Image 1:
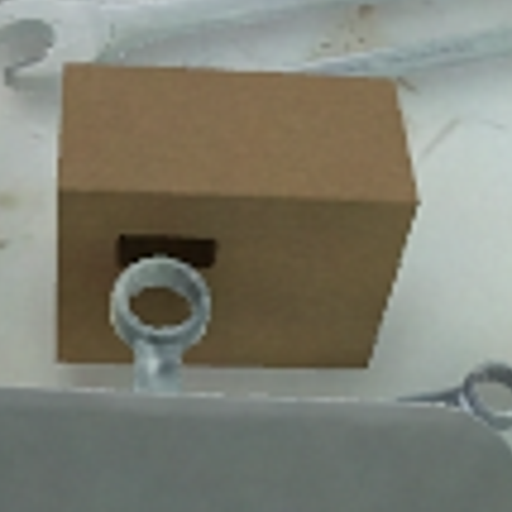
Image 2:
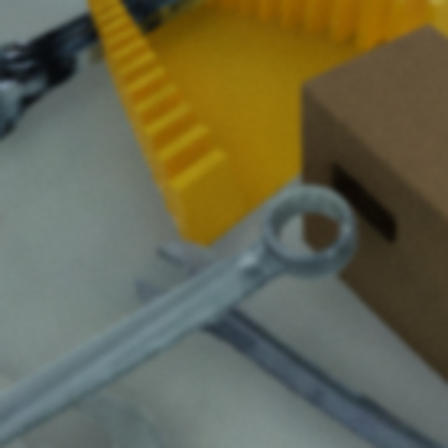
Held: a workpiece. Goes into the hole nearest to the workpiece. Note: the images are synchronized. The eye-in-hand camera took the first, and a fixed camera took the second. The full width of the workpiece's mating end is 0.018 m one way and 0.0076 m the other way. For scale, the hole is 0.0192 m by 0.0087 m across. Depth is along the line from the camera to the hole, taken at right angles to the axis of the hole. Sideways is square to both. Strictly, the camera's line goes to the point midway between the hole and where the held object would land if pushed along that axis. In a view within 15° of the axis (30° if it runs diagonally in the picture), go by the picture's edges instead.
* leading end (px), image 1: (162, 265)
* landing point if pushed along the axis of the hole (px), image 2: (360, 200)

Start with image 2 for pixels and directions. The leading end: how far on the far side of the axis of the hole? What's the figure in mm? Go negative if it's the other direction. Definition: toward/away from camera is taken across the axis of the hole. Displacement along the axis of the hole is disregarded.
+0.5
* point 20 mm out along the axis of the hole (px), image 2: (278, 252)
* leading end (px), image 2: (347, 208)
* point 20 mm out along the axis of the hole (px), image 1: (167, 337)

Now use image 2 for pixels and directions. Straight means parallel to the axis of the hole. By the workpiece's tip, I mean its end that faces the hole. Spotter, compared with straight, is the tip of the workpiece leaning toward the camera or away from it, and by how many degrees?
Toward the camera, 8°

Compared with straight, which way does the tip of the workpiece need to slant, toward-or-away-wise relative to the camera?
Away from the camera
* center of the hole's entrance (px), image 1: (165, 252)
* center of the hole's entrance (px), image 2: (362, 202)
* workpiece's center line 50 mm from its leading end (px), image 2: (124, 346)
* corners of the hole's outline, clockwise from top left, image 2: (332, 157), (397, 220), (394, 247), (331, 186)
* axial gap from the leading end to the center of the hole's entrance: 3.1 mm
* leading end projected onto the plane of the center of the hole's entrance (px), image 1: (161, 252)
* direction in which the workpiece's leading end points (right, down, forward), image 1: [0.03, -0.86, 0.51]
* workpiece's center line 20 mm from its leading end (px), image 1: (157, 359)
